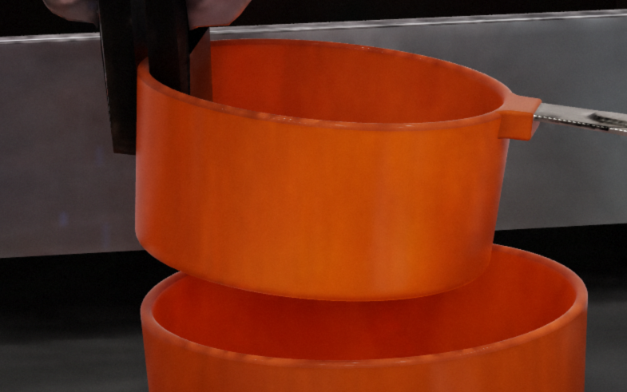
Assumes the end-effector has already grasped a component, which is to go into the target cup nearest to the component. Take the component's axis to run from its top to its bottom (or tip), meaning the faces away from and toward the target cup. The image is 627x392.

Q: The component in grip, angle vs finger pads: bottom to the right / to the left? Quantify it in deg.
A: left, 5 degrees

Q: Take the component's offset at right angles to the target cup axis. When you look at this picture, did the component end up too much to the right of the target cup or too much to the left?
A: left

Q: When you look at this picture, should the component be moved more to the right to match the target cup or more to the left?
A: right

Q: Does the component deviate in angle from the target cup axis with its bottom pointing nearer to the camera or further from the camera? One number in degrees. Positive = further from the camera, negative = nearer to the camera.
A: 1

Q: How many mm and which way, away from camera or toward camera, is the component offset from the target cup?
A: 1.4 mm away from the camera.

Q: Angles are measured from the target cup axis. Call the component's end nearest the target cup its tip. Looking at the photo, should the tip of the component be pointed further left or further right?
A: It should be pointed further right.

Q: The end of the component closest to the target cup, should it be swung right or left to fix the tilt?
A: It should be swung right.

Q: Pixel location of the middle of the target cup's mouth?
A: (364, 293)

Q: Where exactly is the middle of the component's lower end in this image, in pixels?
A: (312, 248)

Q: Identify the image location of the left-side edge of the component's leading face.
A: (135, 233)

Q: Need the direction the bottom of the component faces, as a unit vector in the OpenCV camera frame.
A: [-0.09, 0.96, 0.25]

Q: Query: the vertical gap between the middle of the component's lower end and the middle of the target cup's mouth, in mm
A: 9.5 mm

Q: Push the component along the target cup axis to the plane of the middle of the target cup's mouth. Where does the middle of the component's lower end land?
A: (314, 293)
